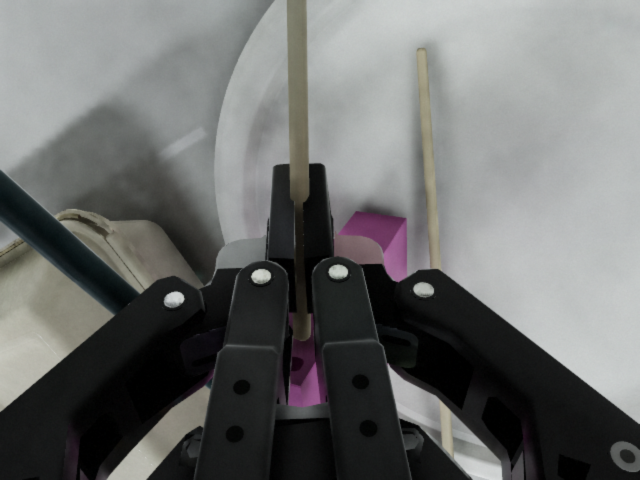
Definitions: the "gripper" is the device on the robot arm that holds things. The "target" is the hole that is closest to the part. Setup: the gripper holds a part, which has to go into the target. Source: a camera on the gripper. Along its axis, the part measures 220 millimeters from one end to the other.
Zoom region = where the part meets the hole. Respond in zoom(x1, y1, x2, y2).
zoom(210, 240, 350, 380)
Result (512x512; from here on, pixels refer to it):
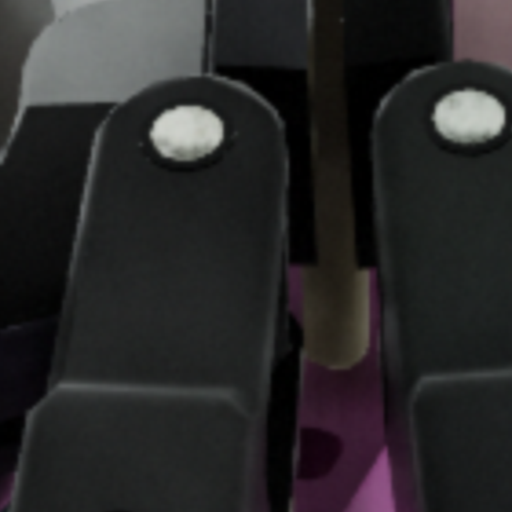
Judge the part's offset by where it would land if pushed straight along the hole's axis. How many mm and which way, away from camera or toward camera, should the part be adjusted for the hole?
9.0 mm toward the camera.
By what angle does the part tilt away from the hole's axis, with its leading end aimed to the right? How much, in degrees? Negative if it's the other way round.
-5.9
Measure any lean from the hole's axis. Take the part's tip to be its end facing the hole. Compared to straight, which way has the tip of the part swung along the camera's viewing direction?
Toward the camera
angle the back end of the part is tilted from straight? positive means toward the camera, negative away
-10.0°
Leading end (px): (336, 355)
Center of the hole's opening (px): (304, 452)
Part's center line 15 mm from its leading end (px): (333, 182)
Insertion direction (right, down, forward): [0.08, 0.85, 0.52]
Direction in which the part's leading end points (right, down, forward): [0.00, 0.94, 0.35]
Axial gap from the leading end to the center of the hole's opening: 1.2 mm
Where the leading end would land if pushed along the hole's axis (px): (338, 367)
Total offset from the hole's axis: 9.7 mm
